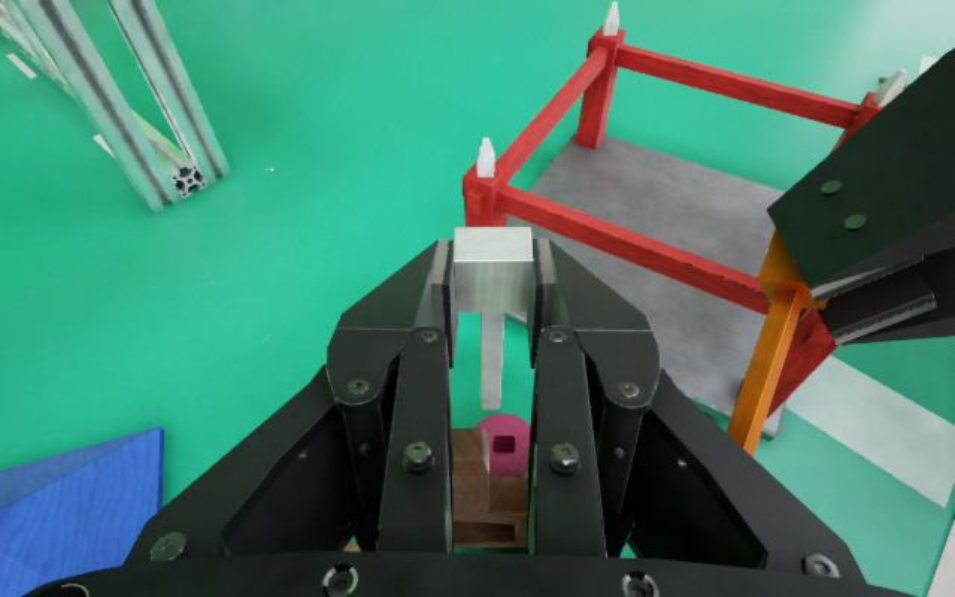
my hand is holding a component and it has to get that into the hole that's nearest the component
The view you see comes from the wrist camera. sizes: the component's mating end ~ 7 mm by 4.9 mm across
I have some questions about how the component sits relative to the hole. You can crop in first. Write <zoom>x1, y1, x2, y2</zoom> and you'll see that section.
<zoom>430, 330, 580, 480</zoom>
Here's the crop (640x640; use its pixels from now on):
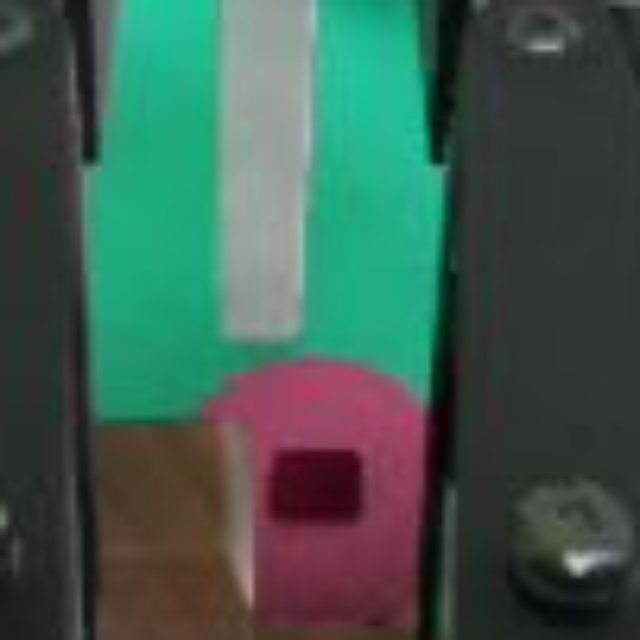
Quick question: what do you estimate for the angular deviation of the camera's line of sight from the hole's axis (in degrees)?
23
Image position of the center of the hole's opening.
[314, 486]
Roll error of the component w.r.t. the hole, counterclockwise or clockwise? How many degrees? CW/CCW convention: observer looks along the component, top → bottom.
0 deg
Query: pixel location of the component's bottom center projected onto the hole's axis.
[327, 330]
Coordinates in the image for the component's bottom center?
[258, 326]
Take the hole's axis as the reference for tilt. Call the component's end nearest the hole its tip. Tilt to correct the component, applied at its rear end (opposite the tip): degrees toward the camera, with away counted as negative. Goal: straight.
2°
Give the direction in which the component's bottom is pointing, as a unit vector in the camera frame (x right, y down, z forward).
[0.01, 0.64, 0.77]
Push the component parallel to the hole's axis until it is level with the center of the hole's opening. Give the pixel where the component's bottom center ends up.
[253, 483]
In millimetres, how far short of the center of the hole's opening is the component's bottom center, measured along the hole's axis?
35 mm
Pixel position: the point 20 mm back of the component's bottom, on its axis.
[260, 209]
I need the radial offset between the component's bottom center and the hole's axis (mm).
6
